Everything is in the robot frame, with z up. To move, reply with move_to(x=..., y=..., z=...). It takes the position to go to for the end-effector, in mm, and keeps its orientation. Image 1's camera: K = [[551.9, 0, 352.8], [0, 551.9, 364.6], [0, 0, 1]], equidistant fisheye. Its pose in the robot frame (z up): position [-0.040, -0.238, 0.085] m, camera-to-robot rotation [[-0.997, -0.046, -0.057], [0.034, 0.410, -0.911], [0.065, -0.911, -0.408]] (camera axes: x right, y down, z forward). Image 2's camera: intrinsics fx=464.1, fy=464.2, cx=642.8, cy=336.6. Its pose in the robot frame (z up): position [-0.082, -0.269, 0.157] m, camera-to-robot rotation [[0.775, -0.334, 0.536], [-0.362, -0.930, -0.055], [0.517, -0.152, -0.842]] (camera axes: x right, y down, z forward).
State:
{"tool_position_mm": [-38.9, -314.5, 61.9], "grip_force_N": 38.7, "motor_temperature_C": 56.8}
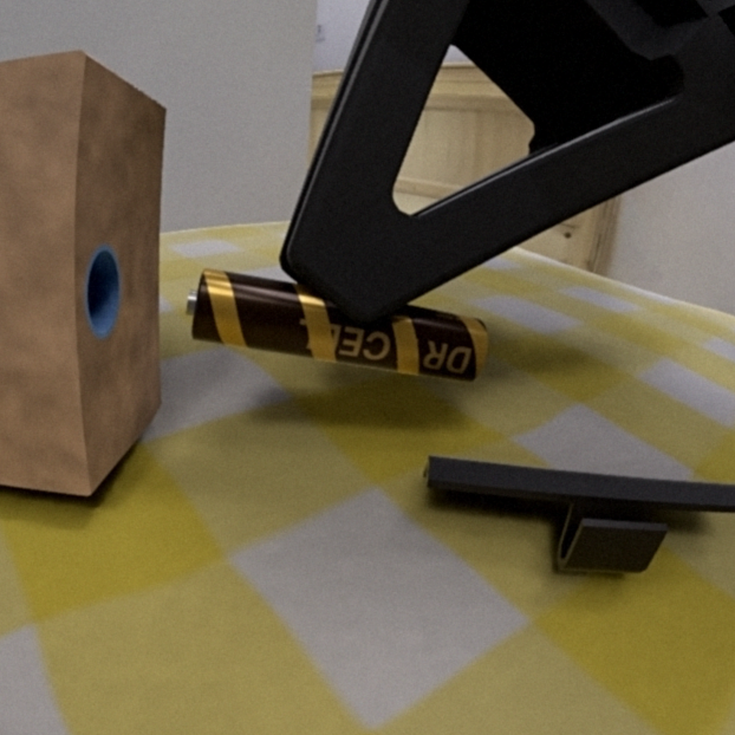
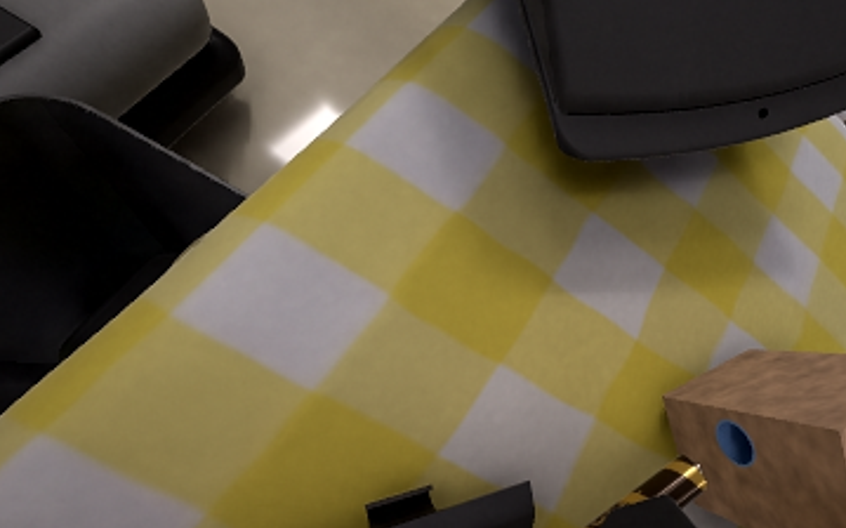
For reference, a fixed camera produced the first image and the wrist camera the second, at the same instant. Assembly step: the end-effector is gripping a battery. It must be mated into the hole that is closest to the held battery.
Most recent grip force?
38.7 N
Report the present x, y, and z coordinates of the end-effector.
[-38.9, -314.5, 61.9]
